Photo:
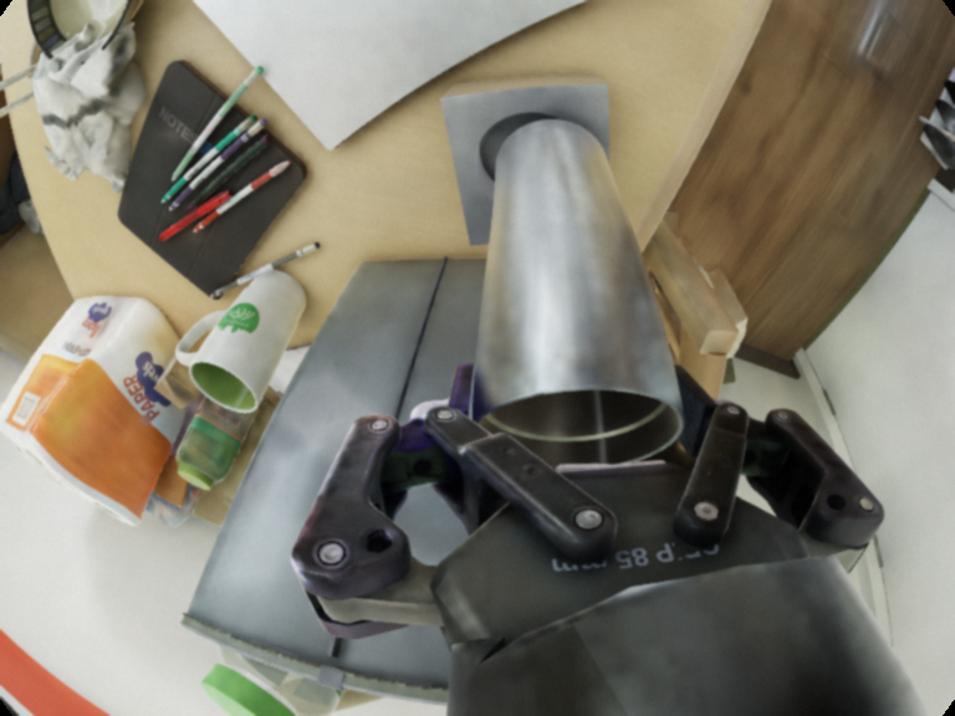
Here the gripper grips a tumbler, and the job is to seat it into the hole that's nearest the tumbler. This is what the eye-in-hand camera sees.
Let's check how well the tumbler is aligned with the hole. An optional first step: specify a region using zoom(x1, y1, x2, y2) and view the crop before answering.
zoom(320, 0, 790, 470)
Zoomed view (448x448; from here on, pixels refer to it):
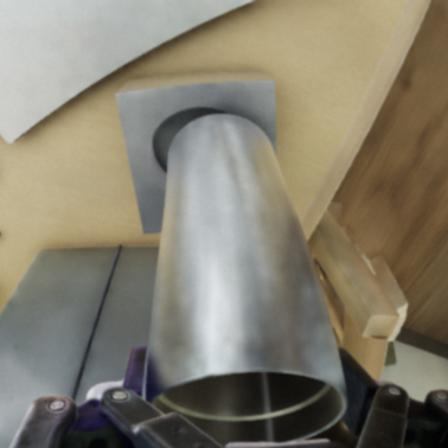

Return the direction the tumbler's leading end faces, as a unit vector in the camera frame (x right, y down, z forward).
[0.07, -0.84, 0.55]

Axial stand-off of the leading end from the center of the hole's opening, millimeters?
Can't tell exactly at this size: roughly 0 to 14 mm. A closer look would help.

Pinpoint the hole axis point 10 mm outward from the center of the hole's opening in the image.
(202, 164)

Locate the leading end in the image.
(221, 159)

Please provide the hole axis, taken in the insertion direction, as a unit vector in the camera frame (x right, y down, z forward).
[0.11, -0.74, 0.66]

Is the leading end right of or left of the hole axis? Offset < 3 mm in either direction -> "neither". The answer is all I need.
Right

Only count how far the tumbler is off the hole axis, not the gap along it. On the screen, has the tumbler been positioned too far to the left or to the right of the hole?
It has been positioned too far to the right.

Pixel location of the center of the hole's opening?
(202, 159)

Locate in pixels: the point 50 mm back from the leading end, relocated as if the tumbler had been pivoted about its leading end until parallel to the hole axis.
(224, 188)

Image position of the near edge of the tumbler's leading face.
(217, 113)

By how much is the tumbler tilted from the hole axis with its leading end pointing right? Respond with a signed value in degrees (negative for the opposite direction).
-1

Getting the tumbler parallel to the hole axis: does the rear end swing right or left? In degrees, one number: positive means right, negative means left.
-1

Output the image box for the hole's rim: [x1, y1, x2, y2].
[147, 107, 257, 206]

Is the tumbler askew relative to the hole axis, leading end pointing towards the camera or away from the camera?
Towards

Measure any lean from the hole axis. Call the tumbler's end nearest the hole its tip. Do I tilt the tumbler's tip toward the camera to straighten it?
No.

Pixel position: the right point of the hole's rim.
(257, 157)

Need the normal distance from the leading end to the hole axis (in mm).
13.2 mm
